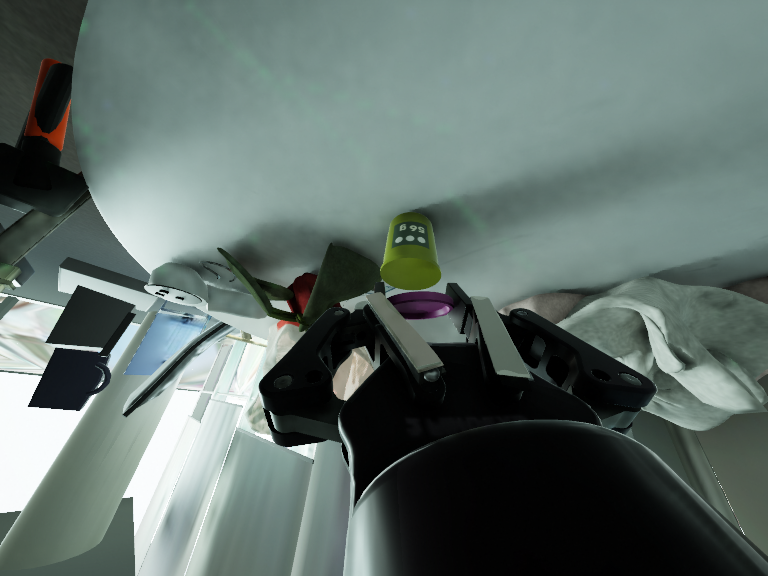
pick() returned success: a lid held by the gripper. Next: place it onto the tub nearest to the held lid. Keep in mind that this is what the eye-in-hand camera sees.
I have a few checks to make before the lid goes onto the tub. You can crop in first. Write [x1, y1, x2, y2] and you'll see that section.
[350, 240, 490, 380]
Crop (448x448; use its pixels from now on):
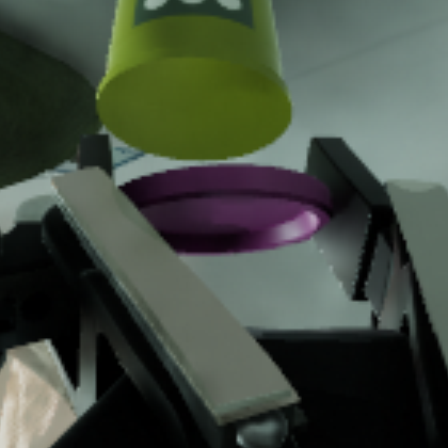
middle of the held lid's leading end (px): (215, 202)
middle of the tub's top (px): (192, 115)
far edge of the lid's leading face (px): (211, 231)
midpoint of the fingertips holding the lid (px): (206, 167)
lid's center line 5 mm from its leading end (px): (216, 223)
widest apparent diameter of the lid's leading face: 226 px
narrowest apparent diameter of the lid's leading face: 68 px
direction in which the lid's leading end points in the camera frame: [0.00, -0.93, 0.37]
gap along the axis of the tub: 22 mm
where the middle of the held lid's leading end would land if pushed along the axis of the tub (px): (218, 118)

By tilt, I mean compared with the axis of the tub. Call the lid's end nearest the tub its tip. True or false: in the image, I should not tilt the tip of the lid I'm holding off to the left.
True

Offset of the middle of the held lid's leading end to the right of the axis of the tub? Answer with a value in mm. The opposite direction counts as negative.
6

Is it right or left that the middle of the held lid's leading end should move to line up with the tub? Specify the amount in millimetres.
left, 6 mm

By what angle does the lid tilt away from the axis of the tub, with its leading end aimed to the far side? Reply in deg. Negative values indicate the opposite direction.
-7

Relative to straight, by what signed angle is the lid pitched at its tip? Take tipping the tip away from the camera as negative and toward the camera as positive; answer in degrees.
+7°
